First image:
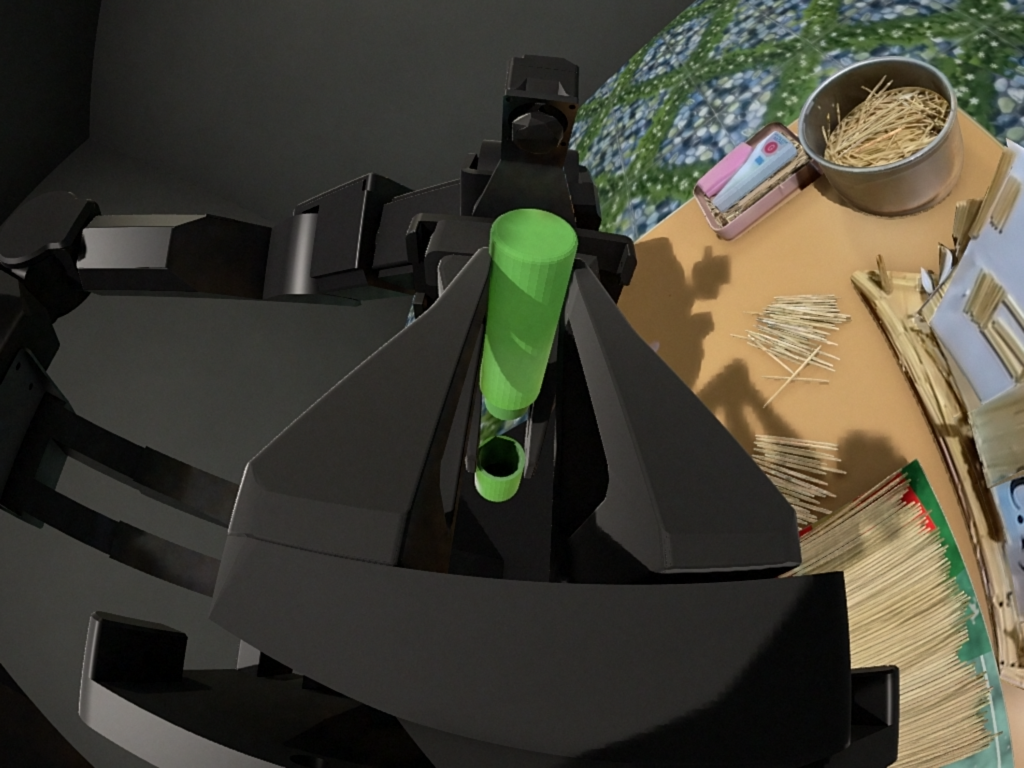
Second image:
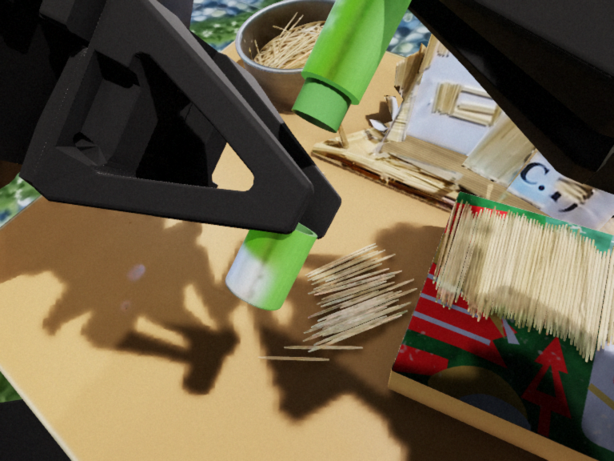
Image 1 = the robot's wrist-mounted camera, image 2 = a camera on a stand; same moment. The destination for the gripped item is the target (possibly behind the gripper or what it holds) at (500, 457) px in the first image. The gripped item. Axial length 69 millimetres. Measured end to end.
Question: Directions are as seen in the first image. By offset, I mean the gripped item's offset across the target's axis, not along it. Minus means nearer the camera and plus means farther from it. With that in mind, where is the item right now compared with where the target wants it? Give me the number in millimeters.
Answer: +7.1 mm

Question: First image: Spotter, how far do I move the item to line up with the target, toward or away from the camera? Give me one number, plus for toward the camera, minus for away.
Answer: +7.1 mm

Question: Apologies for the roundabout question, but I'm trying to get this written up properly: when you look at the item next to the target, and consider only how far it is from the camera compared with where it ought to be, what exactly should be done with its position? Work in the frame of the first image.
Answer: Move it closer to the camera
